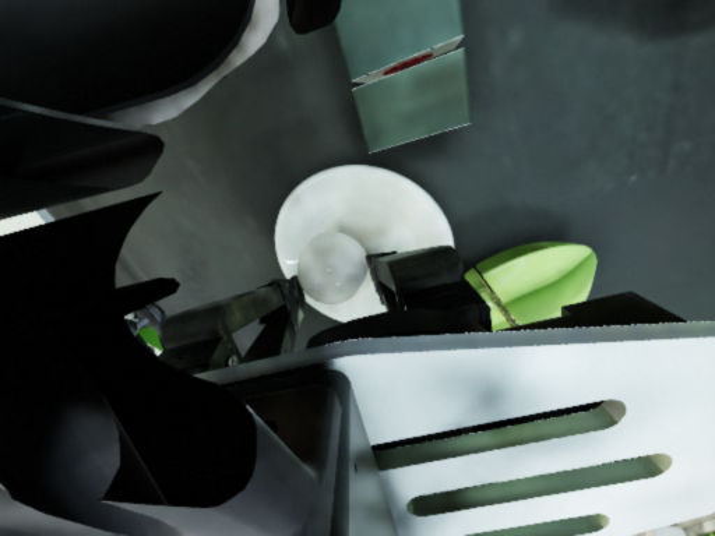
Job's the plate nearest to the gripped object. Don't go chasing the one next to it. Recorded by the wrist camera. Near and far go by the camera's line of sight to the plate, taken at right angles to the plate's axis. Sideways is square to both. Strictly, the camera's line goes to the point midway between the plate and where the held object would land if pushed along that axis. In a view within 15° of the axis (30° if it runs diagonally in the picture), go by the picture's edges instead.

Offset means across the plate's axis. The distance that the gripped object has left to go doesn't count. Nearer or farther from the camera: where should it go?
nearer
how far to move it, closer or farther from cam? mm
closer, 7.5 mm
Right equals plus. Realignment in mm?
11.1 mm
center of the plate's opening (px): (358, 259)
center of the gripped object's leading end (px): (335, 262)
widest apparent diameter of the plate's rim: 164 px
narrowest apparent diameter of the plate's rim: 138 px
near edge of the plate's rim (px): (394, 185)
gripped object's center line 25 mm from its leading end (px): (323, 287)
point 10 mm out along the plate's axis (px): (355, 268)
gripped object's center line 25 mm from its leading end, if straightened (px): (322, 287)
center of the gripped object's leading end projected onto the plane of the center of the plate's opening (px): (335, 260)
